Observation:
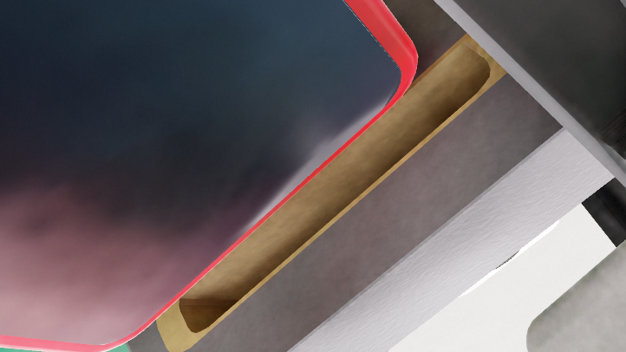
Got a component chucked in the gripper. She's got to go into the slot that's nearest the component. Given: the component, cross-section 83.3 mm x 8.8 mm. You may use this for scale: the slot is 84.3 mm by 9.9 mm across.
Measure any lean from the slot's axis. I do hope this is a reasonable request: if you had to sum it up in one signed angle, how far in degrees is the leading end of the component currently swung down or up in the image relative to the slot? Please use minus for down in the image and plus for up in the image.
-8°
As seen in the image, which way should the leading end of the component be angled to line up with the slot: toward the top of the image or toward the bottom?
top
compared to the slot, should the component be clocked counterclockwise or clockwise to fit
clockwise
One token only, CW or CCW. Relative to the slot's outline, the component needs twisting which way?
CW
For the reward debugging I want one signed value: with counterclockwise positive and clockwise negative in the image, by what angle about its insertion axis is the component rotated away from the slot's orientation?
6°
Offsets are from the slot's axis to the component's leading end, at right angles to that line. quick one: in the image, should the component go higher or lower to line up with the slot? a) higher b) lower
a
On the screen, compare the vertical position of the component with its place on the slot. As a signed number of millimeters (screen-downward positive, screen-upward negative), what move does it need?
-3.6 mm
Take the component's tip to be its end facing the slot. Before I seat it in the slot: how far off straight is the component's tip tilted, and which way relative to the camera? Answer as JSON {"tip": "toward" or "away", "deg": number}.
{"tip": "away", "deg": 7}
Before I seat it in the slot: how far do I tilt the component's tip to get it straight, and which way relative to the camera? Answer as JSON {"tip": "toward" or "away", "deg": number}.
{"tip": "toward", "deg": 7}
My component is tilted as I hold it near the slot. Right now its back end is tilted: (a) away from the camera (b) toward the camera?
b
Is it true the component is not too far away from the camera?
No
